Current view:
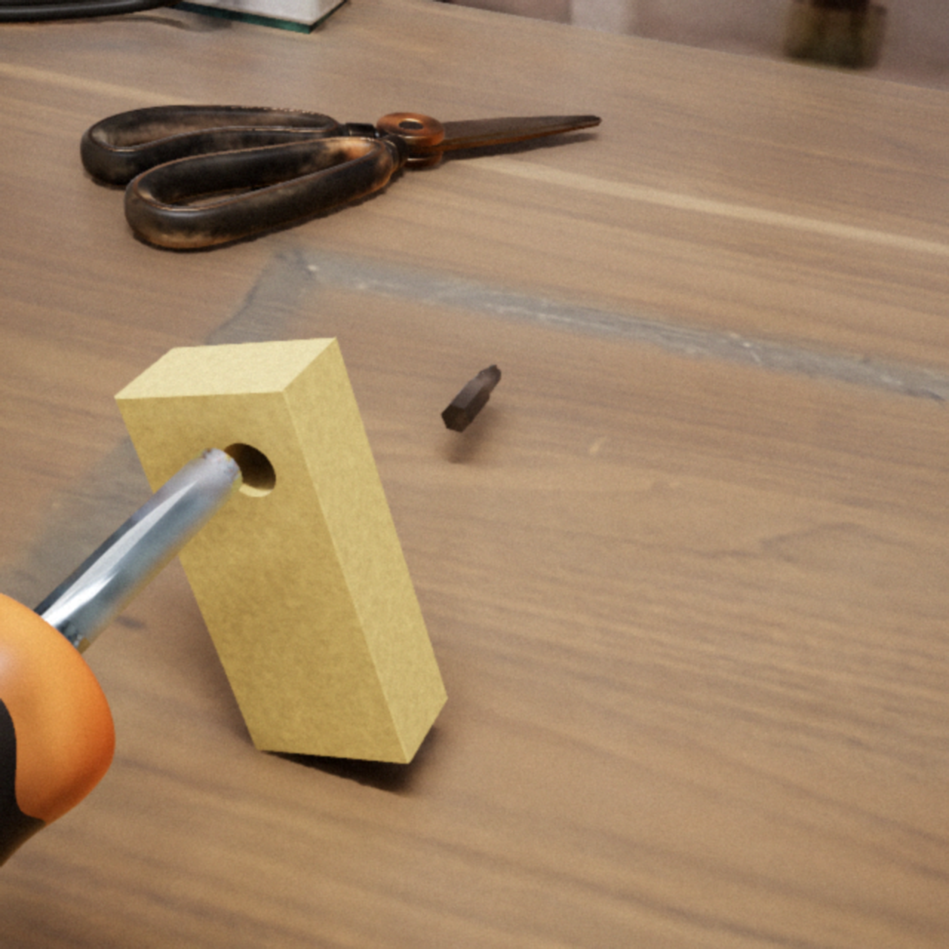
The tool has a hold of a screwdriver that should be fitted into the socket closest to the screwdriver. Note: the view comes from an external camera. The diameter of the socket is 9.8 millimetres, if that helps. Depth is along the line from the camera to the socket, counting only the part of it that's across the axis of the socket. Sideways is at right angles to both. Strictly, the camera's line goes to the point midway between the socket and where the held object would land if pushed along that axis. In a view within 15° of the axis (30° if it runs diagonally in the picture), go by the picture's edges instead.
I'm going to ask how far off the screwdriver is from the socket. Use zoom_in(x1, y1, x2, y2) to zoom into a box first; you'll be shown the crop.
zoom_in(100, 370, 340, 610)
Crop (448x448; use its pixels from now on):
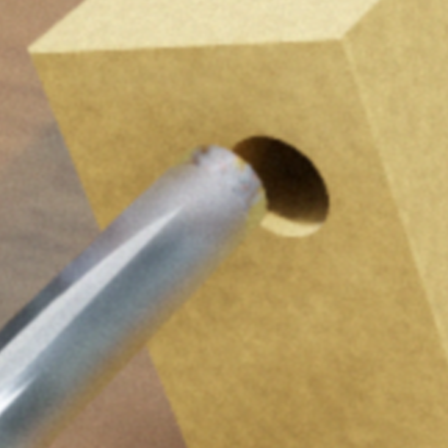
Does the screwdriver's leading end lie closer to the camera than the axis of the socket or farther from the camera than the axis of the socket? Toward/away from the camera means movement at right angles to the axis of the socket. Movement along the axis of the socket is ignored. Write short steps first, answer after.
Leading end at (222, 187), socket at (277, 186)
Gap along the axis ≈ 6.8 mm
Pushed straight in, it lands at (264, 145)
Its miss has a component of 21.4 px closer to the camera
Scale that way ≈ 8.57 px/mm
Offset = 21.4 / 8.57 = 2.5 mm
Answer: closer
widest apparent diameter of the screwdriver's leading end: 104 px
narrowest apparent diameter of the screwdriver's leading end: 71 px
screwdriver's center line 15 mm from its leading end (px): (120, 291)
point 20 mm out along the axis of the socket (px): (148, 320)
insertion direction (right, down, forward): [0.37, -0.52, 0.77]
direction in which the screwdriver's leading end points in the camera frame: [0.37, -0.52, 0.77]
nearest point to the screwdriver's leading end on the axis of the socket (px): (235, 230)
